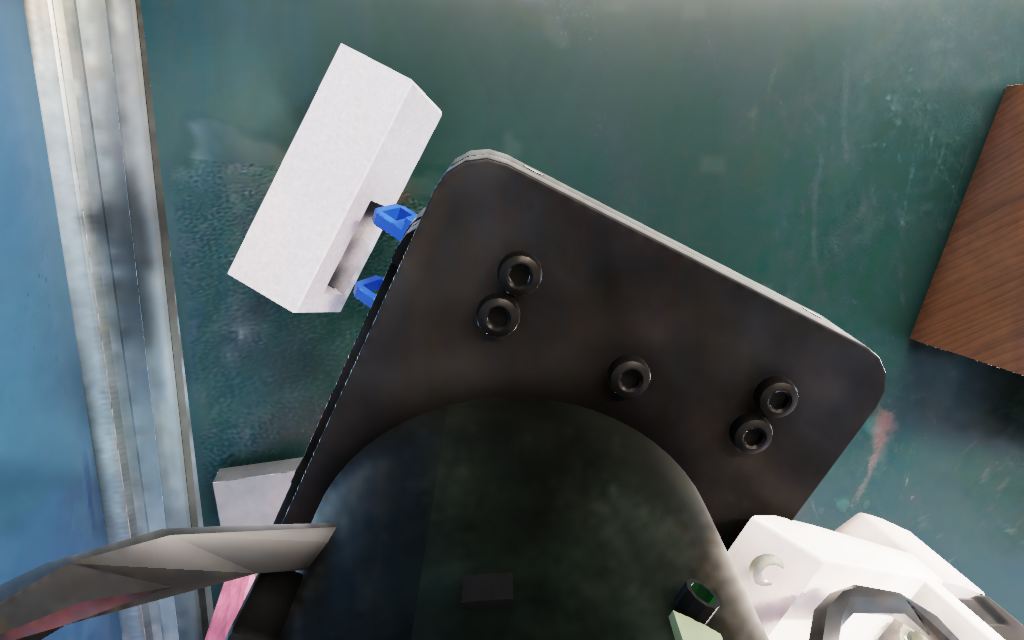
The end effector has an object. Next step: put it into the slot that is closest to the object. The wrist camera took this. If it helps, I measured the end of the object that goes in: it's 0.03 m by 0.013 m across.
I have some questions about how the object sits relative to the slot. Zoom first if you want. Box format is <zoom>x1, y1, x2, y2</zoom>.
<zoom>220, 150, 420, 350</zoom>
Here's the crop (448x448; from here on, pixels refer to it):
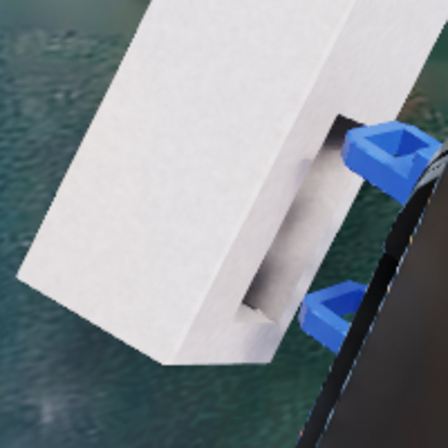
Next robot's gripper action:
Swing the object's back end 4° up in the image and 11° away from the camera, pivoting on its leading end. Twist it 24° clockwise, as seen from its back end. Move the object 3 mm down in the image and 6 mm away from the camera. Then slide it straight in.
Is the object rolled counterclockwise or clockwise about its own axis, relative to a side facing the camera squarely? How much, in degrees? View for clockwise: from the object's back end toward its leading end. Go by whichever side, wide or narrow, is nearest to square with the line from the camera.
counterclockwise, 33°
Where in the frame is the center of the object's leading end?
(344, 220)
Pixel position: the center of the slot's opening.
(306, 223)
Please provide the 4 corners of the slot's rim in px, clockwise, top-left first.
(337, 113), (377, 129), (277, 323), (231, 321)
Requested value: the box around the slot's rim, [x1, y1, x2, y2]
[231, 113, 377, 323]
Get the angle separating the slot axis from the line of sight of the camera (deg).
68°
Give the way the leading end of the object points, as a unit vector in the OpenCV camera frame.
[-0.79, -0.52, 0.32]
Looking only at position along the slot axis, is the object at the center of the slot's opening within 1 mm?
no
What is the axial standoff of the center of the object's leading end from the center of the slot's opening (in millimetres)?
7 mm
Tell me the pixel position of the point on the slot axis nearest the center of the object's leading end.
(348, 246)
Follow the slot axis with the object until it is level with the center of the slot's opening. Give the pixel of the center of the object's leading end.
(301, 196)
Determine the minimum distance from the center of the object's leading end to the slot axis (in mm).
7 mm
